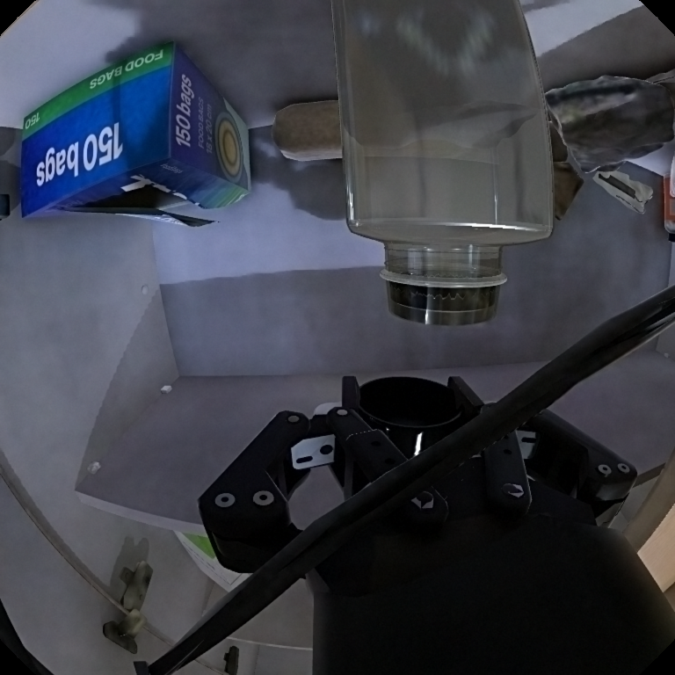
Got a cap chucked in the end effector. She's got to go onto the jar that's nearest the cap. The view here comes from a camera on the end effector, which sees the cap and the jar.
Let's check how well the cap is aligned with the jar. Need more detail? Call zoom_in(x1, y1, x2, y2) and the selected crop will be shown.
zoom_in(300, 230, 600, 530)
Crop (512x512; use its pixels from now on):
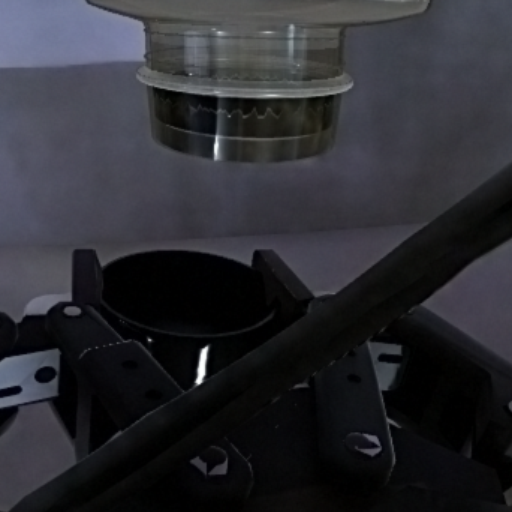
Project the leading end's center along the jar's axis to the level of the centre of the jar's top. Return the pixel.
(192, 139)
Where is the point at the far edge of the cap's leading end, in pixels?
(193, 249)
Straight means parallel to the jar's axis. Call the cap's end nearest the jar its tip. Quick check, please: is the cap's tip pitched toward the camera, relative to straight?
No
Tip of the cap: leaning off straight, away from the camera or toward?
Away
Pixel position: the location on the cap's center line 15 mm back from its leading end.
(181, 331)
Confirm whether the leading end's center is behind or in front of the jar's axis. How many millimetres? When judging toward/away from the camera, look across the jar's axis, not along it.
In front, 5.9 mm
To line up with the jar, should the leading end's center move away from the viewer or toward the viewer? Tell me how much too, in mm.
Away, 5.9 mm
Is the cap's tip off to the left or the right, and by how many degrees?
The right, 3.0°
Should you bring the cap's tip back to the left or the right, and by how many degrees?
The left, 3.0°
